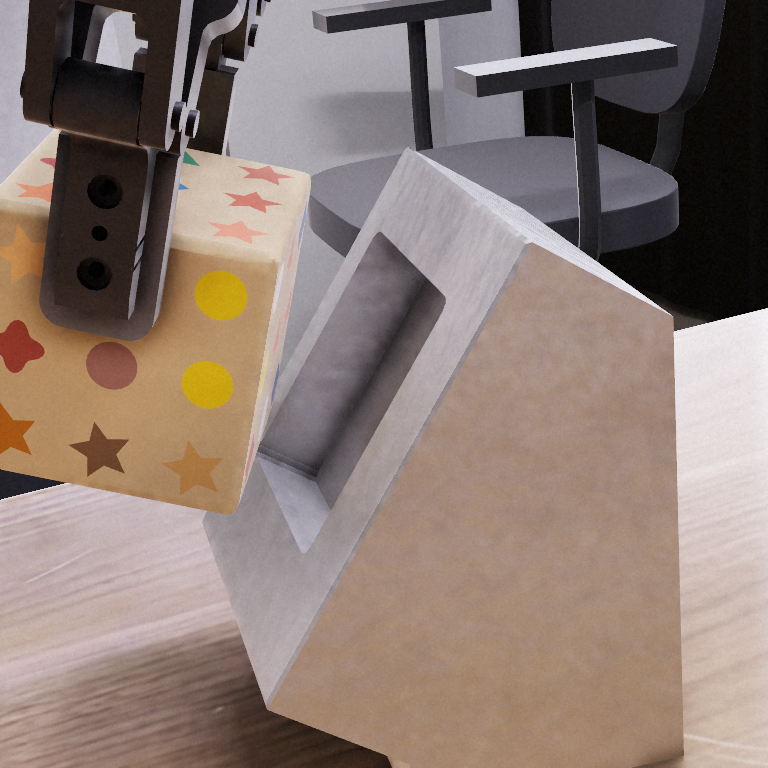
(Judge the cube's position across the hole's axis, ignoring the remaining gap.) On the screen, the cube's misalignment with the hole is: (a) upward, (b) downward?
(a) upward

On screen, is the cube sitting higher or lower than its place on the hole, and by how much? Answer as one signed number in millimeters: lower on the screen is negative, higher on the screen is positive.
+2.5 mm

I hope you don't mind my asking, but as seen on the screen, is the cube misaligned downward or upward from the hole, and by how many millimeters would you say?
Upward, 2.5 mm

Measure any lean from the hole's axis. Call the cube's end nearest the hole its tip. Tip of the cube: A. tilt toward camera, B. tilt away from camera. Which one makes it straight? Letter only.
B

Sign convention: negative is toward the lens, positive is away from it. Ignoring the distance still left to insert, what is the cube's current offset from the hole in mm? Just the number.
4.4

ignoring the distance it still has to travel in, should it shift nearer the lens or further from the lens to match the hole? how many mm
nearer the lens, 4.4 mm

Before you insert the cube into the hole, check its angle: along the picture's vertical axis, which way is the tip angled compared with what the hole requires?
Up

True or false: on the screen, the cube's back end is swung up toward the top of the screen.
False
